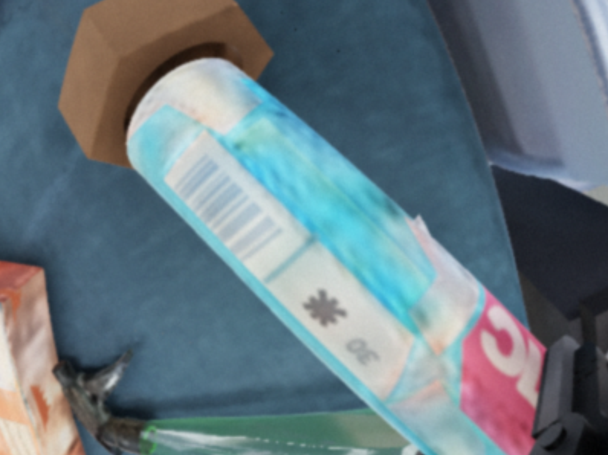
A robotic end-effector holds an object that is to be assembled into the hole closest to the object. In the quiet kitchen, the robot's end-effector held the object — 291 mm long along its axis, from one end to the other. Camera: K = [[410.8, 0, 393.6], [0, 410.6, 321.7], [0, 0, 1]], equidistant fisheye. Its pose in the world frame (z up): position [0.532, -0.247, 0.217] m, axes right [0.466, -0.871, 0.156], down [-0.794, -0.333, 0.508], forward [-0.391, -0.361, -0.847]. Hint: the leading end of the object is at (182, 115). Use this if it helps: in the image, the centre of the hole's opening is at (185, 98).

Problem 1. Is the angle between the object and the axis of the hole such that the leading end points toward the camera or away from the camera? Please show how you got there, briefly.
Leading end at (182, 115)
50 mm back along its center line: (277, 205)
If it were straight, that would be at (269, 222)
The difference has a component of 5.4 px toward the camera
At about 0.91 px/mm, that's 5.4 / 0.91 = 5.9 mm
Its back end leans asin(5.9 / 50) = 7° that way, so its leading end points away from the camera
So: Away
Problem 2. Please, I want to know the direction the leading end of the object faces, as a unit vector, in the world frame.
[0.21, 0.86, -0.46]
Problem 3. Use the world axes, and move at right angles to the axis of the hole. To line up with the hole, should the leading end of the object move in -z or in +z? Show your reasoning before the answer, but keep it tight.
Move right ≈ 4.3 mm, along [0.85, -0.46, -0.26]
Move away from the camera ≈ 7.3 mm, along [-0.40, -0.24, -0.88]
z: 4.3 × -0.26 + 7.3 × -0.88 = -7.5 mm
So: -z
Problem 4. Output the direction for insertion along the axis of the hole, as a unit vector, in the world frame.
[0.35, 0.85, -0.39]
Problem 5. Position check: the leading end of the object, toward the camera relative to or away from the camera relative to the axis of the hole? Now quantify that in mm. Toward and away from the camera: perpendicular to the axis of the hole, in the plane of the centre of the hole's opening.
Toward, 7.3 mm
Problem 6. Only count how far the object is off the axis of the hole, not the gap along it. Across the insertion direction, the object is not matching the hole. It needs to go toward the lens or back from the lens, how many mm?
Back from the lens, 7.3 mm.
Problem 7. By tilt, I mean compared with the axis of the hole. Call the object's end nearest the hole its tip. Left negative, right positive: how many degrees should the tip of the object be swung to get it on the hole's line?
6°
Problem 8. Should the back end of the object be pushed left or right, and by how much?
Left, 6°
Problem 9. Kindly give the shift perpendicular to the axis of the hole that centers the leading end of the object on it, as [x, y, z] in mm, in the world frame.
[0.7, -3.7, -7.6]
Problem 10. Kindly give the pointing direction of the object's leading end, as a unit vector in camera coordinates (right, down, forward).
[-0.72, -0.69, 0.00]
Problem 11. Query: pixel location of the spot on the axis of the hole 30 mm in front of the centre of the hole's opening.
(229, 152)
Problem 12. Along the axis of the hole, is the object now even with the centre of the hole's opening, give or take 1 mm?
No
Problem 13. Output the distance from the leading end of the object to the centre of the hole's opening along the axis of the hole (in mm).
10.6 mm
